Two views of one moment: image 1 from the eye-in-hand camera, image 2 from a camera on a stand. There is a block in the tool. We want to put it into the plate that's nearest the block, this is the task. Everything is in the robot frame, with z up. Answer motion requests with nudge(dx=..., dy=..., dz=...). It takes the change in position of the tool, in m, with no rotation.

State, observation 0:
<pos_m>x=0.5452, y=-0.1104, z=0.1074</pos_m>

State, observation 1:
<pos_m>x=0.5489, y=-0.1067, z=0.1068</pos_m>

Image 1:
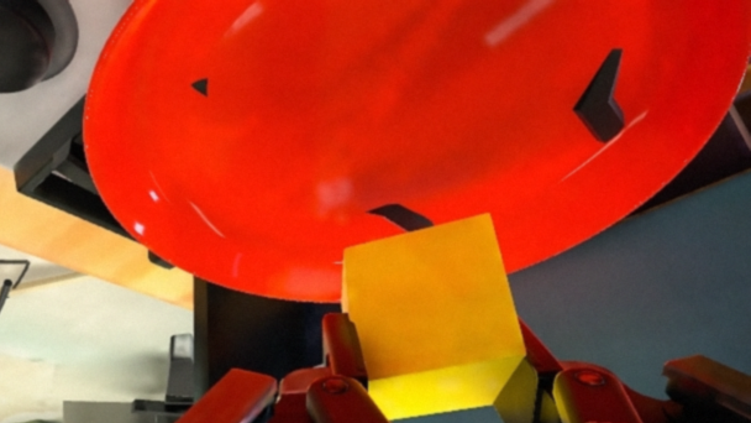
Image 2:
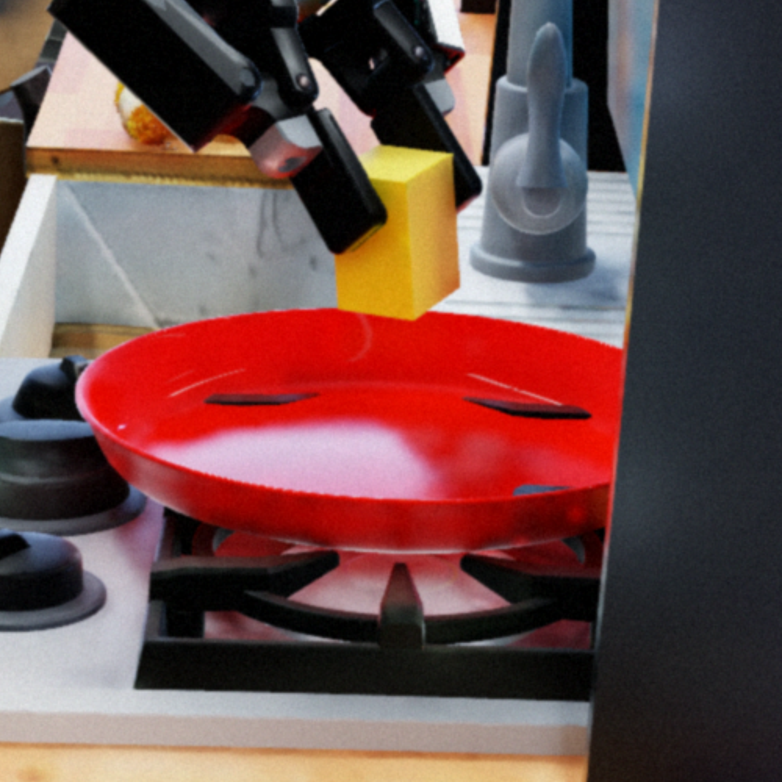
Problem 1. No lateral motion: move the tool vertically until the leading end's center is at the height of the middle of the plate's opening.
nudge(dx=0.0000, dy=0.0000, dz=-0.0301)
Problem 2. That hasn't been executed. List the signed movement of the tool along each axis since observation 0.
x=0.0037, y=0.0037, z=-0.0006
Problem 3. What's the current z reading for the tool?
0.1068
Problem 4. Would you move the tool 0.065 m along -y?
nudge(dx=0.0000, dy=-0.0650, dz=0.0000)
